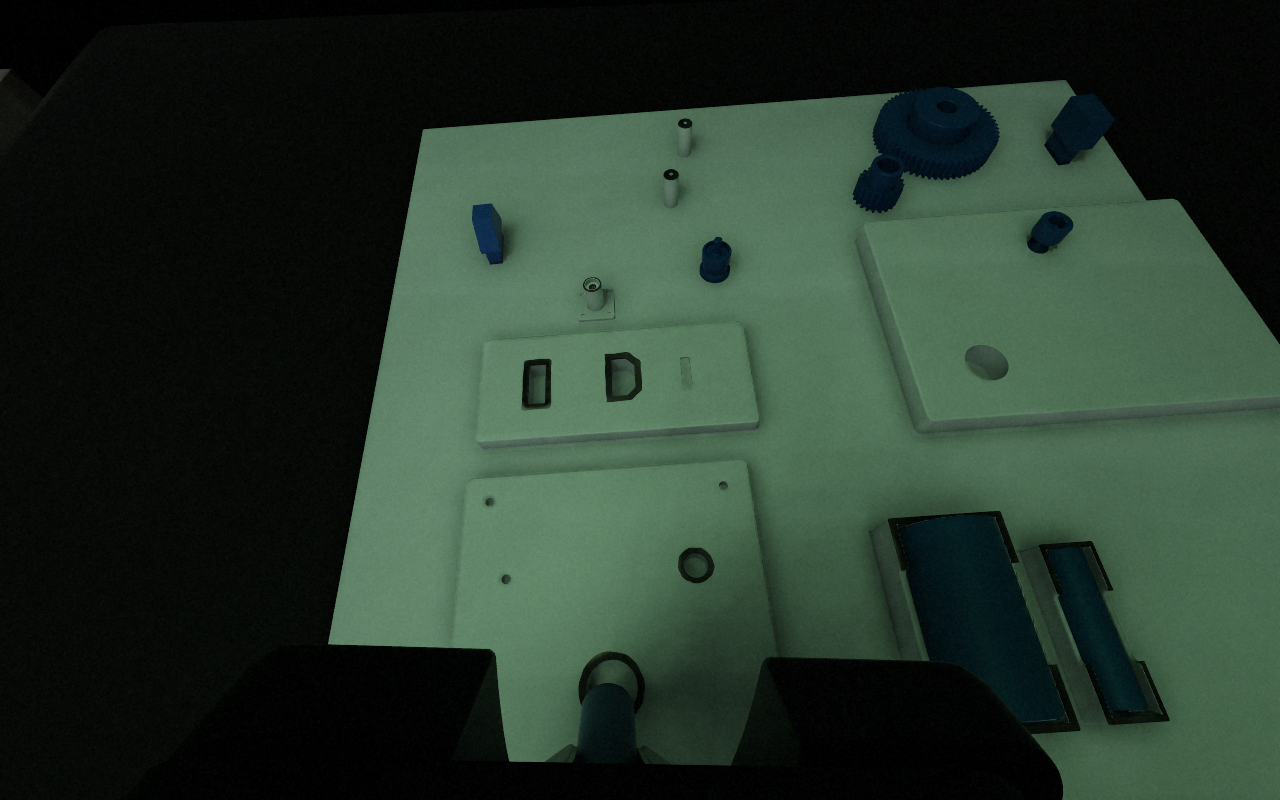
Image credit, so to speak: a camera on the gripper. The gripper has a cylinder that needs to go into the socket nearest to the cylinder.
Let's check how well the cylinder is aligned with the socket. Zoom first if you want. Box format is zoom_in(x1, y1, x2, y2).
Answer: zoom_in(520, 620, 700, 800)
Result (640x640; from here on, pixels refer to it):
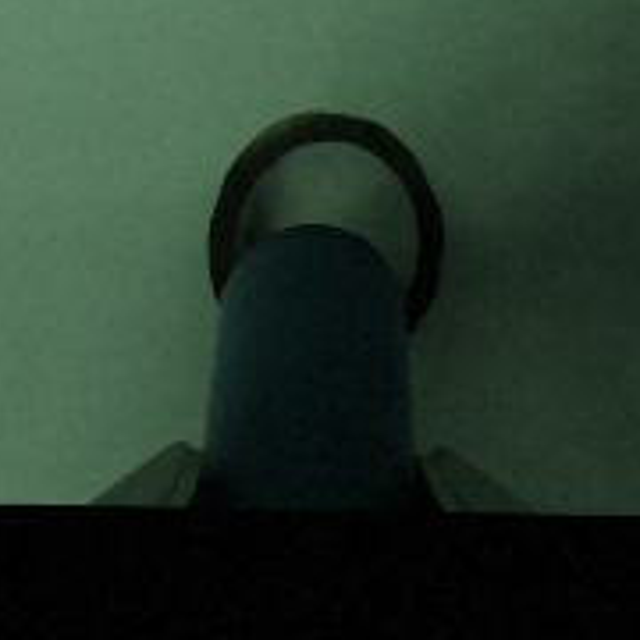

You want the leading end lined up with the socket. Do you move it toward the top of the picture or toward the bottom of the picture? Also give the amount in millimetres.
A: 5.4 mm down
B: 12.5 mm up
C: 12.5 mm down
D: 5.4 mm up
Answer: D

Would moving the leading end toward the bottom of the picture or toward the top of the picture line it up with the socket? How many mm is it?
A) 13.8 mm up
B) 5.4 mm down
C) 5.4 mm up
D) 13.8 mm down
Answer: C

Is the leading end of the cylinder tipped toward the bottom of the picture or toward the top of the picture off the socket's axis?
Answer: Up

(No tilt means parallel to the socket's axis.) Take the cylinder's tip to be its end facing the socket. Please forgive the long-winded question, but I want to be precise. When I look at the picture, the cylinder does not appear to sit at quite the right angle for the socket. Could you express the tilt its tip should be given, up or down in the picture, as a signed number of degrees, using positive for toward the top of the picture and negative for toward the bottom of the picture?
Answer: -23.0°

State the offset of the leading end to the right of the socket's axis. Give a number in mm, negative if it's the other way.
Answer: 0.0

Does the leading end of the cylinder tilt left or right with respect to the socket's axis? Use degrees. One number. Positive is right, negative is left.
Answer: -4.9

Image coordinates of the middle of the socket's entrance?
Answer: [326, 243]

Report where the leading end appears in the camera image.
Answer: [311, 317]

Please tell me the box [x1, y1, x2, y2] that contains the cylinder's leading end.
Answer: [218, 221, 404, 414]

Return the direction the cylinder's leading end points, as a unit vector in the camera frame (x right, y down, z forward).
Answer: [-0.05, 0.07, 1.00]

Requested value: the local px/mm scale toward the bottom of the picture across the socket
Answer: 12.2

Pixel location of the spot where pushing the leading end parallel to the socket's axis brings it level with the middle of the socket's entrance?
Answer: [324, 310]

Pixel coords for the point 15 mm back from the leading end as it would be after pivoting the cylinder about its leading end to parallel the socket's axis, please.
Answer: [293, 328]
